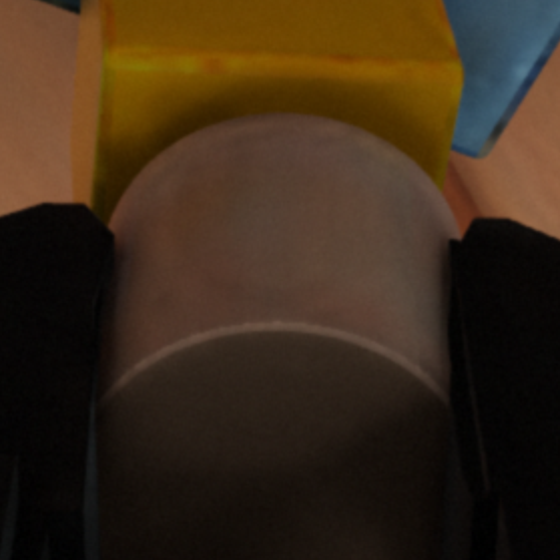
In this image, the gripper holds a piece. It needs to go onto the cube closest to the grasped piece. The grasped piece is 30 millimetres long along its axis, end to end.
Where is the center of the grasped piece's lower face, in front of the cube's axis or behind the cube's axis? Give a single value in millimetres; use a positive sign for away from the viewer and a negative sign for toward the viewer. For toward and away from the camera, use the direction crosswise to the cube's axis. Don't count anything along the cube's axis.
0.2

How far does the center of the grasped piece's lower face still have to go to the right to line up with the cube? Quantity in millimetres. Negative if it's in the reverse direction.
-0.3

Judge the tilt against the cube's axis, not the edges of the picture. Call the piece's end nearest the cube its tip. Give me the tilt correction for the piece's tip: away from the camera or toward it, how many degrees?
Toward the camera, 5°

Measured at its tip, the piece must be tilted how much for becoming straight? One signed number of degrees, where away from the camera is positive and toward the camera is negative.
-5°

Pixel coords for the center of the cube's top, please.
x=269, y=207

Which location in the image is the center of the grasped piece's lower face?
x=283, y=266

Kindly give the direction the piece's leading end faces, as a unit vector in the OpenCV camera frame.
[-0.01, -0.55, 0.84]

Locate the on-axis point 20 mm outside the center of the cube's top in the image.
x=296, y=357

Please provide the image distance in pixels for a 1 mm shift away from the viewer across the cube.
9.7

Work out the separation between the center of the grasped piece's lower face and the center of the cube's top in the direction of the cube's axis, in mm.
8.1 mm

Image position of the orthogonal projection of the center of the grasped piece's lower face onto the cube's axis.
x=279, y=265

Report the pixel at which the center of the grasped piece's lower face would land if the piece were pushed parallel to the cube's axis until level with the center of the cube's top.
x=272, y=208

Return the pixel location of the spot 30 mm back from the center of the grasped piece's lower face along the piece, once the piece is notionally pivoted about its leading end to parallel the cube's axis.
x=329, y=517

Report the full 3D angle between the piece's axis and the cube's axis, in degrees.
8°
